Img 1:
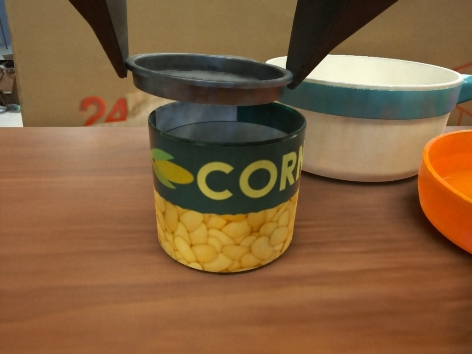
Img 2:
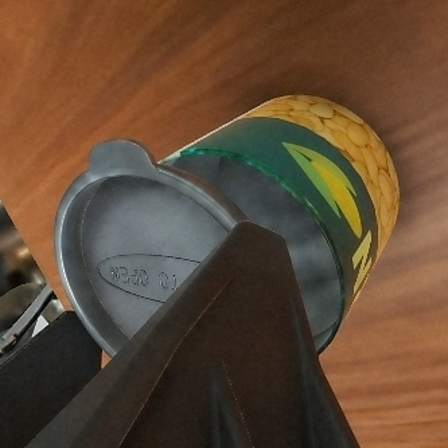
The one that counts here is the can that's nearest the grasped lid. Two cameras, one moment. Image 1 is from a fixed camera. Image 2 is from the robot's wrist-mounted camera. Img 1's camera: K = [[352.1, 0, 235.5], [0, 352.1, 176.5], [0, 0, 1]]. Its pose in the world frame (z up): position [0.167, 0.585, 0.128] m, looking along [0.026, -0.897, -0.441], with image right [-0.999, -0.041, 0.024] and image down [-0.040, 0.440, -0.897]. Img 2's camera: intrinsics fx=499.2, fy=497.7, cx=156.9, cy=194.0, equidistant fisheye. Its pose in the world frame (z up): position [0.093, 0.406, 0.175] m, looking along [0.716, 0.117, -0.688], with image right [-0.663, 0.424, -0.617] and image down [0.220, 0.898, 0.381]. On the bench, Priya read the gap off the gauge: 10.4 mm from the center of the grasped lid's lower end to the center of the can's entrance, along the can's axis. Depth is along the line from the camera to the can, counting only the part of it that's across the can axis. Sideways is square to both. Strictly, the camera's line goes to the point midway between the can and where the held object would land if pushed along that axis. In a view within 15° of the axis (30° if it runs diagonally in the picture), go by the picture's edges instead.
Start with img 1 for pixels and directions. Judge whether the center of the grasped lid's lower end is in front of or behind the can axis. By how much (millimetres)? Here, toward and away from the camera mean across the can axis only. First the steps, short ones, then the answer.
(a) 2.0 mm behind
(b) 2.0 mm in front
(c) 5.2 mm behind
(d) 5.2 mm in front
Img 1: leading end at (210, 86), can at (227, 115)
Img 2: leading end at (172, 278), can at (225, 271)
Let g be the gap along the axis, d the offset away from img 1's camera, and s the offset to the right in img 1
s ≈ -7.2 mm
In img 1 it looks 11.4 mm out along the axis: 0.96 g + 0.28 d + 0.01 s = 11.4
In img 2 it looks -7.4 mm across the axis (down is positive): -0.94 d + 0.35 s = -7.4
Solving: g = 10.4 mm, d = 5.2 mm
=> c

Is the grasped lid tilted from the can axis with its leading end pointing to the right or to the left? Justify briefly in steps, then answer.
Leading end at (210, 86)
10 mm back along its center line: (211, 61)
If it were straight, that would be at (209, 61)
The difference has a component of 1.7 px to the right
At about 2.55 px/mm, that's 1.7 / 2.55 = 0.7 mm
Its back end leans asin(0.7 / 10) = 4° that way, so its leading end points to the left
=> left
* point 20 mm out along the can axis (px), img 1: (228, 64)
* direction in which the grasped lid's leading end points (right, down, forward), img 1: [-0.09, 0.90, 0.43]
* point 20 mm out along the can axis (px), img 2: (178, 313)
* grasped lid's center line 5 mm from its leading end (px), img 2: (160, 288)
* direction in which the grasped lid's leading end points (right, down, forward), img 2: [0.58, -0.35, 0.74]
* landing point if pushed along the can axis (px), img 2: (196, 259)
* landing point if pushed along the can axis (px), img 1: (210, 111)

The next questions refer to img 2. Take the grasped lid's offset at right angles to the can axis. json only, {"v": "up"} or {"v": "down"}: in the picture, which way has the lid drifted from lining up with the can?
{"v": "up"}

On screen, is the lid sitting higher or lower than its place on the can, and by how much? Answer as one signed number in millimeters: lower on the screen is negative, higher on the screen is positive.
+7.2 mm
